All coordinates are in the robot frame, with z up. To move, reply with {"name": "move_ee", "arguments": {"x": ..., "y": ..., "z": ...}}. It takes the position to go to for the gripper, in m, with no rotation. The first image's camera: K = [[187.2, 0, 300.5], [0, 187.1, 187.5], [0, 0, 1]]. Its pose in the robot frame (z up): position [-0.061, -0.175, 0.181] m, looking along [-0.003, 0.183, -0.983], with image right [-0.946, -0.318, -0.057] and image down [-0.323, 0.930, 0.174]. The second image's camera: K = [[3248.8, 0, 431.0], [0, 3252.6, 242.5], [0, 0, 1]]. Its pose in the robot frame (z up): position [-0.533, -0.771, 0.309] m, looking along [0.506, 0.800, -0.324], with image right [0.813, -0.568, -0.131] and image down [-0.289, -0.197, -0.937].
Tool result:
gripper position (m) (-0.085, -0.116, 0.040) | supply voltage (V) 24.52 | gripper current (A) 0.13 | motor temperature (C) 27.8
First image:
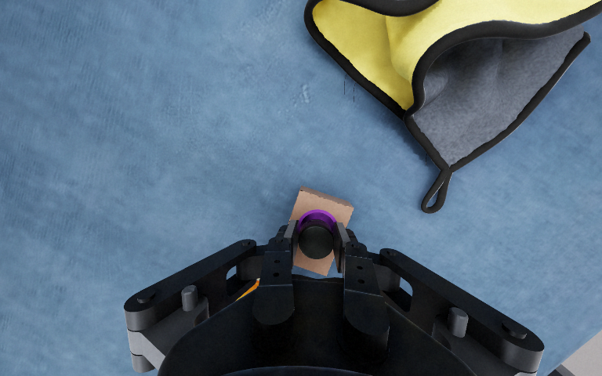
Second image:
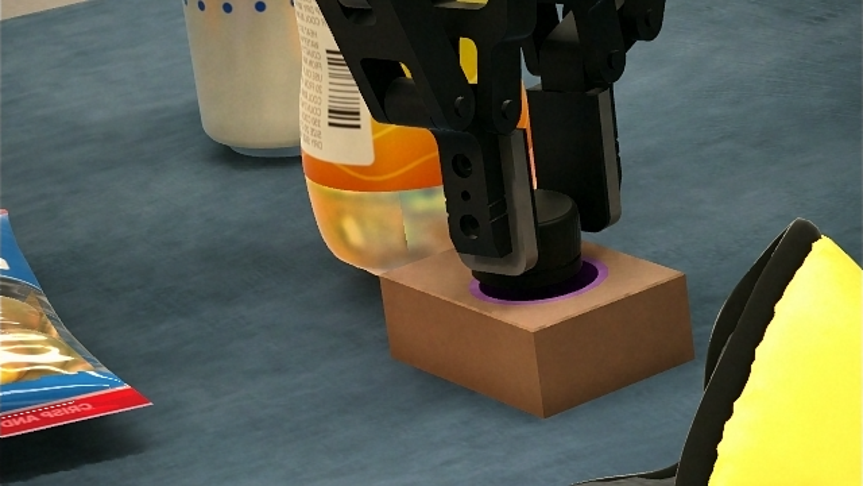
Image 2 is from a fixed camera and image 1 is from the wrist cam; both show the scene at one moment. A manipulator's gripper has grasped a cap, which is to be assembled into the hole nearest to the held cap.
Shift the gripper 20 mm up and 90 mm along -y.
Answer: {"name": "move_ee", "arguments": {"x": -0.085, "y": -0.206, "z": 0.060}}

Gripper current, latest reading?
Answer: 0.13 A
